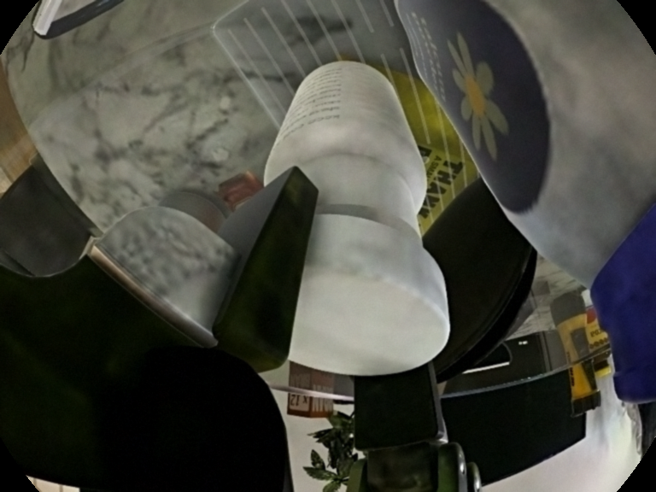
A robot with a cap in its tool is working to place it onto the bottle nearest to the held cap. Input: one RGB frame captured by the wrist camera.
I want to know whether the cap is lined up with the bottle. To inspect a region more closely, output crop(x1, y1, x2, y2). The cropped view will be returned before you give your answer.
crop(130, 80, 480, 430)
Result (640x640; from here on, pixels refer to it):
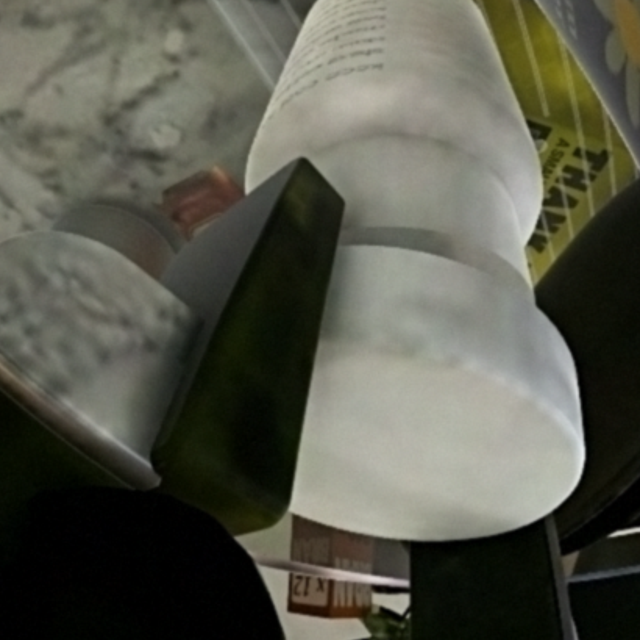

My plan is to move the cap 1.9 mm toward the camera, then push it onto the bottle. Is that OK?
Not yet. That move goes the wrong way. Swing the cap's tail end 8° right and 10° away from the camera, pivoting on its leading end. Move the cap 1.9 mm away from the camera. Then push it straight on.

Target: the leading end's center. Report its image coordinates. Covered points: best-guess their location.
[387, 394]

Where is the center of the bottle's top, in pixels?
[392, 328]

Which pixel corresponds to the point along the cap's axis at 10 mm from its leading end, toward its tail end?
[373, 463]

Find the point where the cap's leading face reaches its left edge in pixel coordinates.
[218, 365]

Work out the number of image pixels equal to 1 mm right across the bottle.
7.1

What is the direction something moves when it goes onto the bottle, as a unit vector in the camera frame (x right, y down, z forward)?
[0.06, -0.81, 0.58]

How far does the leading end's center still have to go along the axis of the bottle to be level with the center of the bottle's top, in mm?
11.0 mm

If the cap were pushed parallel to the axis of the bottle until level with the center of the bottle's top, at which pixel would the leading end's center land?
[390, 321]

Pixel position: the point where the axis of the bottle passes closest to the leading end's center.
[389, 400]
